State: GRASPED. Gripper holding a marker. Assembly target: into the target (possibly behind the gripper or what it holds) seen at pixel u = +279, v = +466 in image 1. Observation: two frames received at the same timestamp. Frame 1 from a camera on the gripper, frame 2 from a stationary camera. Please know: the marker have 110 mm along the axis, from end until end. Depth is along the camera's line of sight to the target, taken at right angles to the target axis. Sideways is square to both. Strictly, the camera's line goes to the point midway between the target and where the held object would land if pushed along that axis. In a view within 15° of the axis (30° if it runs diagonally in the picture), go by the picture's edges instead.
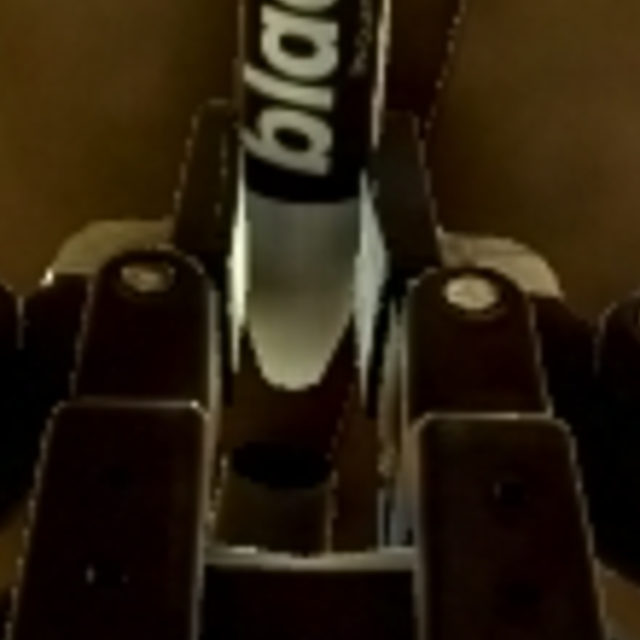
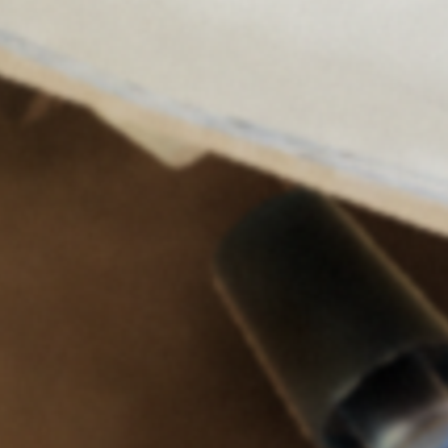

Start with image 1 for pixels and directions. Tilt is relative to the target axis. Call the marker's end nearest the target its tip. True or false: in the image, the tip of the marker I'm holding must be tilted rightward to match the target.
False
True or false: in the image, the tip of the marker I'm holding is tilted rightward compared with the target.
True
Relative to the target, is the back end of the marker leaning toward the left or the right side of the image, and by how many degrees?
Toward the left side, 4 degrees
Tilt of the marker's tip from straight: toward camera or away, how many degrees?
Away, 12°
